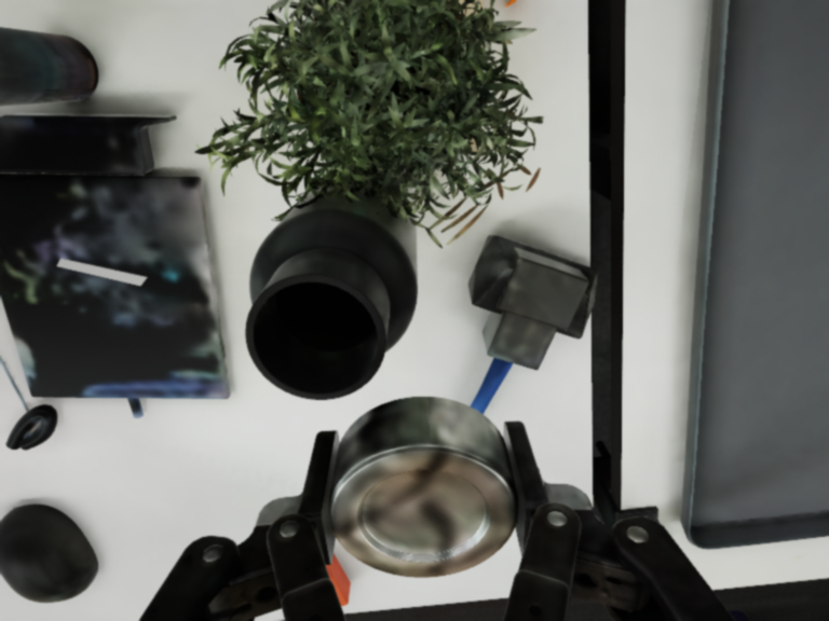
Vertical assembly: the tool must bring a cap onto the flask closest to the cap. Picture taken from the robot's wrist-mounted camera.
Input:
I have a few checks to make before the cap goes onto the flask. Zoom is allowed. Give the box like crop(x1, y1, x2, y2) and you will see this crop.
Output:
crop(180, 151, 650, 621)
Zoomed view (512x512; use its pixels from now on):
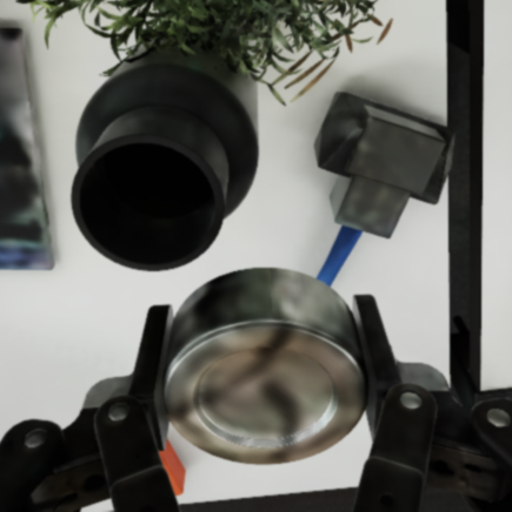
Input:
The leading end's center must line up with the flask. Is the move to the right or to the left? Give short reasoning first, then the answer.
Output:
Leading end at (263, 340), flask at (147, 206)
Gap along the axis ≈ 23.8 mm
Pushed straight on, it lands at (262, 295)
Its miss has a component of 125.5 px to the right
Scale that way ≈ 3.02 px/mm
Offset = 125.5 / 3.02 = 41.6 mm
Final answer: left
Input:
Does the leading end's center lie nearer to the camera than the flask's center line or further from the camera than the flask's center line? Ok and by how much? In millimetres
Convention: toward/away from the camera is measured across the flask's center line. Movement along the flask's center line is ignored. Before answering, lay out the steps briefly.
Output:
Leading end at (263, 340), flask at (147, 206)
Gap along the axis ≈ 23.8 mm
Pushed straight on, it lands at (262, 295)
Its miss has a component of 73.6 px further from the camera
Scale that way ≈ 2.6 px/mm
Offset = 73.6 / 2.6 = 28.3 mm
Final answer: further, 28.3 mm
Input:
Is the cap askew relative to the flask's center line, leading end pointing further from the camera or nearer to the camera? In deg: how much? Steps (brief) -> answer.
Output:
Leading end at (263, 340)
20 mm back along its center line: (265, 393)
If it were straight, that would be at (265, 387)
The difference has a component of 5.3 px further from the camera
At about 2.83 px/mm, that's 5.3 / 2.83 = 1.9 mm
Its rear end leans asin(1.9 / 20) = 5° that way, so its leading end points nearer to the camera
Final answer: nearer, 5°
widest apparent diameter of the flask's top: 156 px
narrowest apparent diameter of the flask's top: 136 px
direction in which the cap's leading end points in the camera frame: [-0.01, -0.48, 0.88]
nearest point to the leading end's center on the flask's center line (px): (134, 243)
